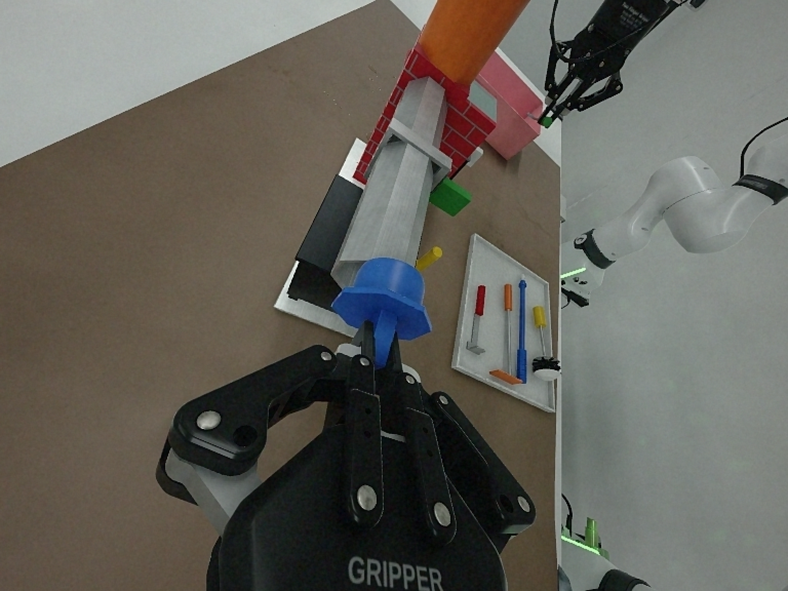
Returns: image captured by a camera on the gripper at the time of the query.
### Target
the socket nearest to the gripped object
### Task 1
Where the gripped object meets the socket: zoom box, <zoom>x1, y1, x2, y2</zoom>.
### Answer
<zoom>300, 190, 490, 380</zoom>
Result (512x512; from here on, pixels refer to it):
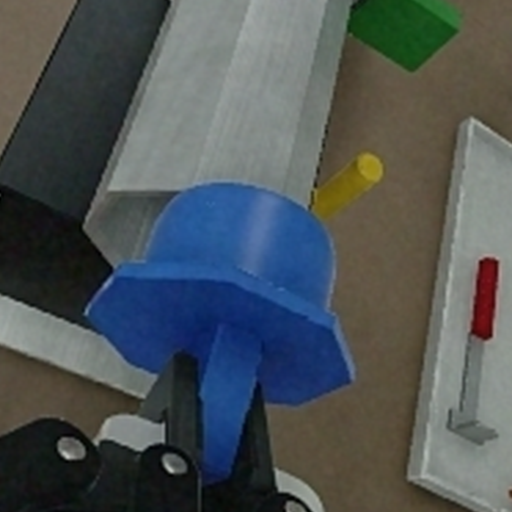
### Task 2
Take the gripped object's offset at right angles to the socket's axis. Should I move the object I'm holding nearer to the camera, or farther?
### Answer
I should move it farther.
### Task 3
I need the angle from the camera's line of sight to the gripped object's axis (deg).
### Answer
57
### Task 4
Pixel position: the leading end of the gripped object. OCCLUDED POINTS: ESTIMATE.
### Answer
(248, 238)
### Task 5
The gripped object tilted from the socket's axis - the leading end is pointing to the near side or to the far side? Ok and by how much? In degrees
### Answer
1 degree to the far side
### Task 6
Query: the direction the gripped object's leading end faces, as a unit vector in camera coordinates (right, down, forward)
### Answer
[0.22, -0.84, 0.50]
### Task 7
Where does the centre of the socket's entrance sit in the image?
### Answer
(187, 254)
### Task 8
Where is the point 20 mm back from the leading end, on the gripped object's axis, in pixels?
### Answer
(230, 303)
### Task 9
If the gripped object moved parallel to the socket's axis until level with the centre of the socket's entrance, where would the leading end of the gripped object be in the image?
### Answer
(249, 234)
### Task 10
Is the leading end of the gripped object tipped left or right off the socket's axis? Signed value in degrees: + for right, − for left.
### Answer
1
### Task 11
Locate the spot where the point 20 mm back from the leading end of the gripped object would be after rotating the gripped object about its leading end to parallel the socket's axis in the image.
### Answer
(231, 304)
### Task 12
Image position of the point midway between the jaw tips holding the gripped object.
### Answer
(198, 397)
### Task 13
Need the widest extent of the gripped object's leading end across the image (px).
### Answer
175
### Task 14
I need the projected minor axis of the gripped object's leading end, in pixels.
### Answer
97
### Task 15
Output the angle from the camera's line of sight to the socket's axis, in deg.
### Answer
60
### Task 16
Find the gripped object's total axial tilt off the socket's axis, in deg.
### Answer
1
